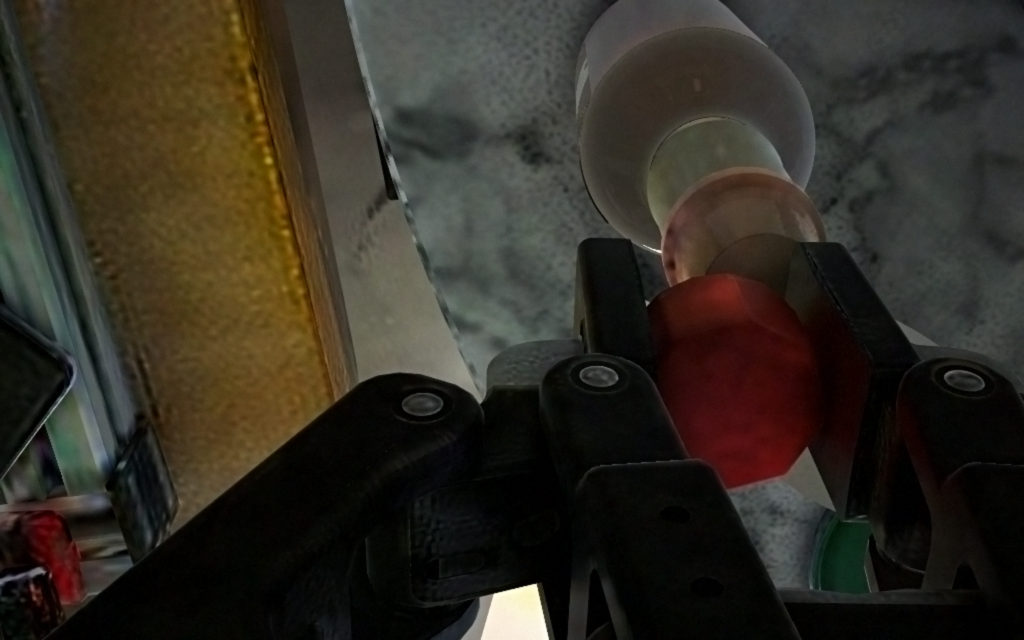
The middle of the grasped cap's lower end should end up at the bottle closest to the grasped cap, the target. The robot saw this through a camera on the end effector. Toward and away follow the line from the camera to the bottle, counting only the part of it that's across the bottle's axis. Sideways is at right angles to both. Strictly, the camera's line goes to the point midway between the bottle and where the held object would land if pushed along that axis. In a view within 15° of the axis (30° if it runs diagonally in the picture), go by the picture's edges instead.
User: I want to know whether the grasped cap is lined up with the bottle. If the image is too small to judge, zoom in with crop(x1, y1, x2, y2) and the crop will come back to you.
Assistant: crop(540, 100, 990, 550)
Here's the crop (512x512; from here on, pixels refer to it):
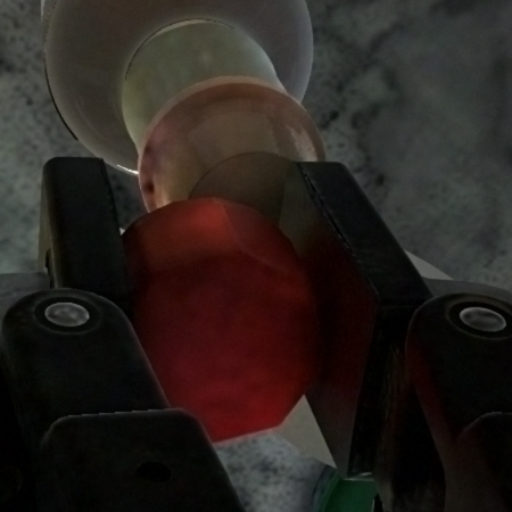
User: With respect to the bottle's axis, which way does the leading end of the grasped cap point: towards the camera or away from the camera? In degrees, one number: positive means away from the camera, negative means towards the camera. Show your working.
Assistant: Leading end at (196, 290)
10 mm back along its center line: (210, 333)
If it were straight, that would be at (206, 326)
The difference has a component of 8.2 px away from the camera
At about 8.03 px/mm, that's 8.2 / 8.03 = 1.0 mm
Its rear end leans asin(1.0 / 10) = 6° that way, so its leading end points towards the camera
Answer: -6
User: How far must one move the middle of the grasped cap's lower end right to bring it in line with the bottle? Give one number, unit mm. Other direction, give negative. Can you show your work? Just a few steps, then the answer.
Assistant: Leading end at (196, 290), bottle at (254, 219)
Gap along the axis ≈ 15.0 mm
Pushed straight on, it lands at (182, 244)
Its miss has a component of 76.0 px left
Scale that way ≈ 7.89 px/mm
Offset = 76.0 / 7.89 = 9.6 mm
Answer: +9.6
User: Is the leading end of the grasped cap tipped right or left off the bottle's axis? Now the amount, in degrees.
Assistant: 0°
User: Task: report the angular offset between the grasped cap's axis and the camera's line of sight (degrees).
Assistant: 30°
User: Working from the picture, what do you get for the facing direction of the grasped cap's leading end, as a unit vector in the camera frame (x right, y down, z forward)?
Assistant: [-0.01, -0.46, 0.89]
